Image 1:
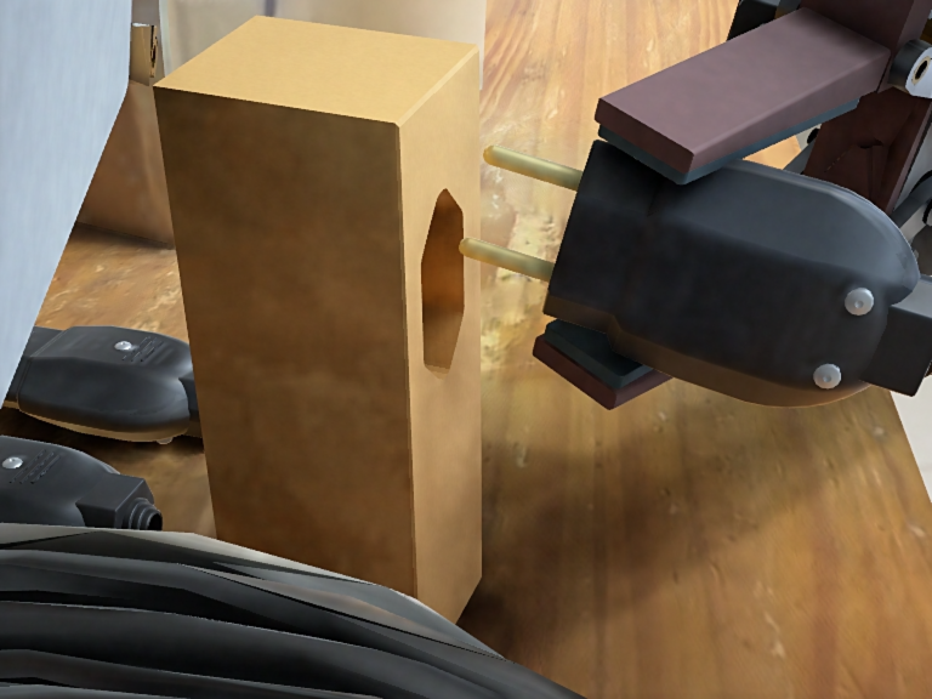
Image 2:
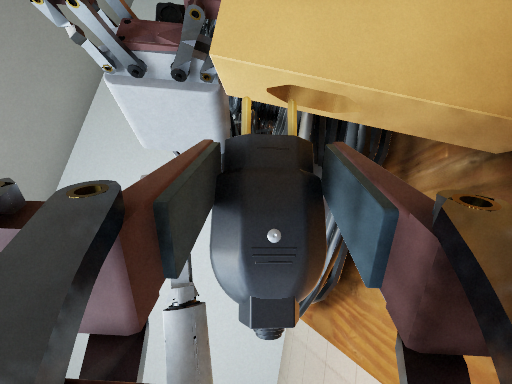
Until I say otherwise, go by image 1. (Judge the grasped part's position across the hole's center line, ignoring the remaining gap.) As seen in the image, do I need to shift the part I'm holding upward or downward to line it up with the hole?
downward
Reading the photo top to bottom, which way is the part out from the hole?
Toward the top
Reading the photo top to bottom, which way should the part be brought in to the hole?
Toward the bottom
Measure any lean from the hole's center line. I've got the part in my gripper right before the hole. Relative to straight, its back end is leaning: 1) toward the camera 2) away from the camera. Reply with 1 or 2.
2
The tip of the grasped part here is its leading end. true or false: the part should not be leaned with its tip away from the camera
false
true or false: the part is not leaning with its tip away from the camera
true
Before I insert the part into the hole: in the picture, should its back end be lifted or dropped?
Lifted
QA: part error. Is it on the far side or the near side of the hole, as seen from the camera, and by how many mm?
Near side, 6 mm
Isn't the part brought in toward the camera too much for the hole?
Yes
